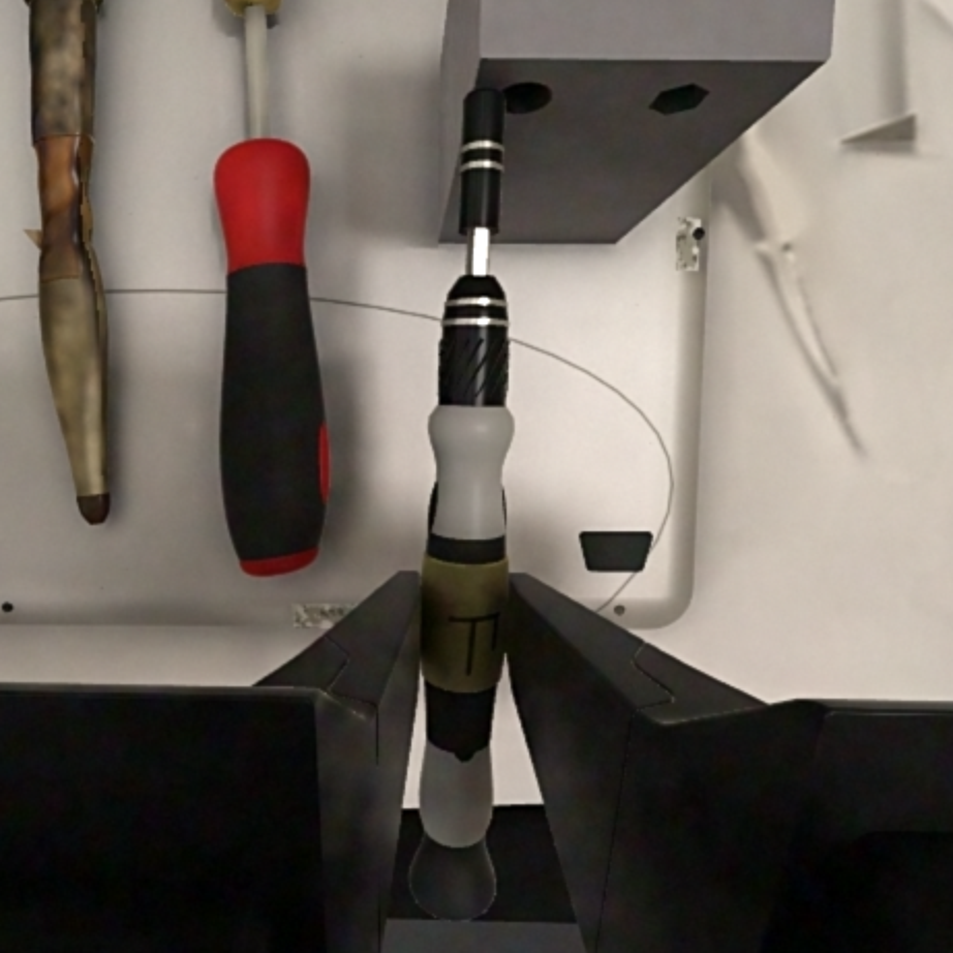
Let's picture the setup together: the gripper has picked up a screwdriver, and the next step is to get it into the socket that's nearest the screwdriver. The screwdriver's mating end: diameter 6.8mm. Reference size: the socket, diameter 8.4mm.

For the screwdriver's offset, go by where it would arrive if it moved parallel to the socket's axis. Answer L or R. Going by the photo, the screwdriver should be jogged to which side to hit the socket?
R
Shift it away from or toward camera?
Away
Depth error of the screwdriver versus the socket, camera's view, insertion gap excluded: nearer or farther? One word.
nearer
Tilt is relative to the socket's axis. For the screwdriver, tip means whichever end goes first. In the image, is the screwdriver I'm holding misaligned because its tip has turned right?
Yes
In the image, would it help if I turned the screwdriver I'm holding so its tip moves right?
No
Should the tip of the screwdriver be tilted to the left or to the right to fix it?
The tip should be tilted to the left.
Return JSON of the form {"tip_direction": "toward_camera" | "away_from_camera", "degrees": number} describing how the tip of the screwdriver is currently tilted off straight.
{"tip_direction": "toward_camera", "degrees": 4}
